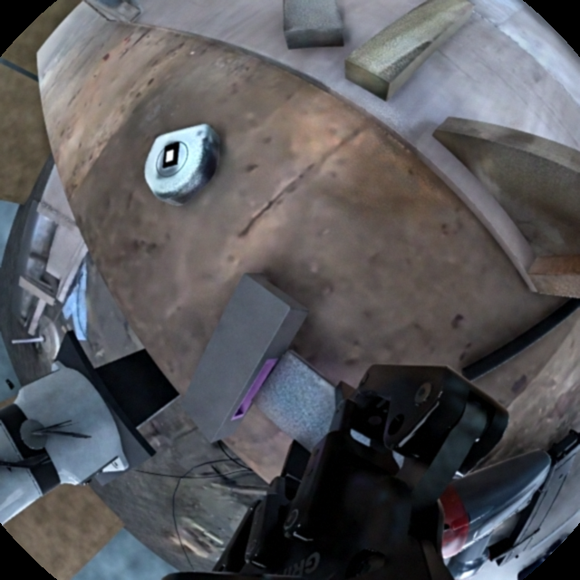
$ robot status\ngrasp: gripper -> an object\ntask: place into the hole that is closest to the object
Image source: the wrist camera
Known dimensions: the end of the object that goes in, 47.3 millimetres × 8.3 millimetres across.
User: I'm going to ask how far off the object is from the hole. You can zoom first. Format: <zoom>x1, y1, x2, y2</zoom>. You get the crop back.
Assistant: <zoom>190, 320, 360, 490</zoom>
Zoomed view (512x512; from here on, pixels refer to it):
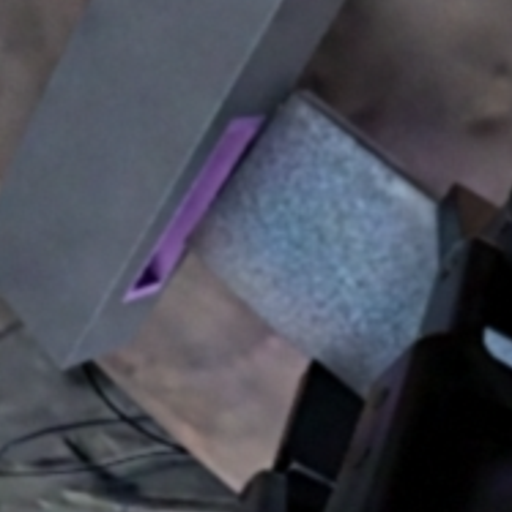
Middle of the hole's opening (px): (190, 214)
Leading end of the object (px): (242, 167)
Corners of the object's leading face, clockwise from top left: (288, 86), (305, 86), (201, 237), (181, 242)
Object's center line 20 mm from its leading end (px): (305, 223)
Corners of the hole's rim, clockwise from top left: (226, 132), (256, 128), (160, 281), (130, 292)
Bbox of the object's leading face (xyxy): [181, 86, 305, 242]
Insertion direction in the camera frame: [-0.71, -0.49, 0.51]
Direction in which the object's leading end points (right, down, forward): [-0.72, -0.49, 0.49]
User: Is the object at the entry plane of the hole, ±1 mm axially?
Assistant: Yes
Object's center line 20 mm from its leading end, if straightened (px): (304, 223)
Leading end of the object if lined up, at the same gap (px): (191, 215)
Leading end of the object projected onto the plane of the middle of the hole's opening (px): (241, 166)
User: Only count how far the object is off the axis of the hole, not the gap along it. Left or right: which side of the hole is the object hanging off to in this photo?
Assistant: right
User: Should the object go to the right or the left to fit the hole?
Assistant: It should go to the left.
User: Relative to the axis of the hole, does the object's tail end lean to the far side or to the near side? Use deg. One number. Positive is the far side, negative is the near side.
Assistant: 1.1
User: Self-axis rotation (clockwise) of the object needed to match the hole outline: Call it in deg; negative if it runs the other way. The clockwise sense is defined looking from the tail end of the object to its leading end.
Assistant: -5.2
